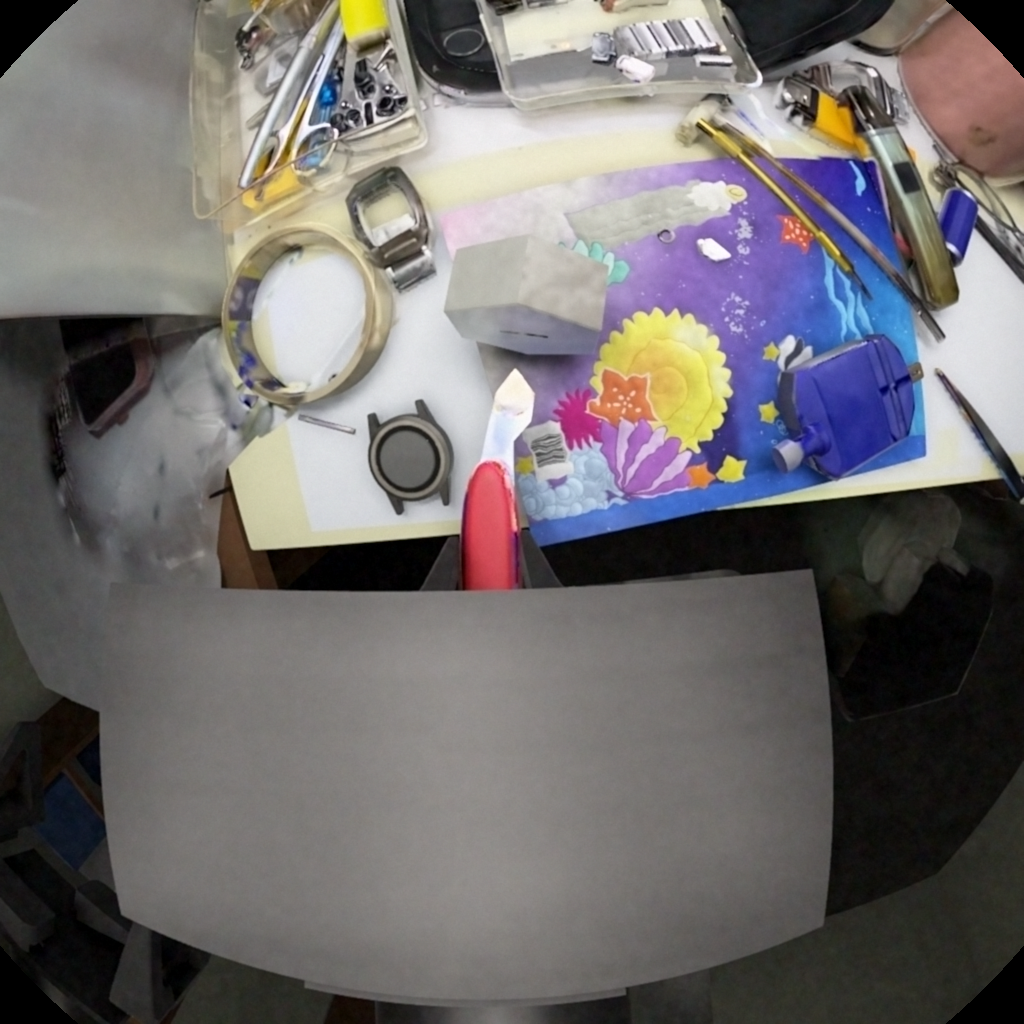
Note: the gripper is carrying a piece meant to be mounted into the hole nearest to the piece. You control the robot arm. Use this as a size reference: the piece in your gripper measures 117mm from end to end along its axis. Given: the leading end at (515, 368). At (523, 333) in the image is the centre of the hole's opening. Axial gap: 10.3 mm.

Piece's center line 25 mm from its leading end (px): (510, 442)
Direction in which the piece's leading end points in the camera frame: [0.07, -0.96, -0.26]
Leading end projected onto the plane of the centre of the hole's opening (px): (520, 339)
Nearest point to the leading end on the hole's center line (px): (518, 364)
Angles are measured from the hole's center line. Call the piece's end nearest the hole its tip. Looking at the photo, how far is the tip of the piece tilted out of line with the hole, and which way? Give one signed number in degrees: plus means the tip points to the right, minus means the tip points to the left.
-5°
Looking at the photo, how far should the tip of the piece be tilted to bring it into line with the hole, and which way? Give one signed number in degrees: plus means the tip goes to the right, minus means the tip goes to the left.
5°
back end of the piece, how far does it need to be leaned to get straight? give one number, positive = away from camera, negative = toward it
-9°
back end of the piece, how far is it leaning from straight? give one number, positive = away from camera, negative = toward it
+9°
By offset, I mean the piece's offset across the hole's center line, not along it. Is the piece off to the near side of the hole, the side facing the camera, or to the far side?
far
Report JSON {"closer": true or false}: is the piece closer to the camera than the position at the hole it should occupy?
{"closer": false}
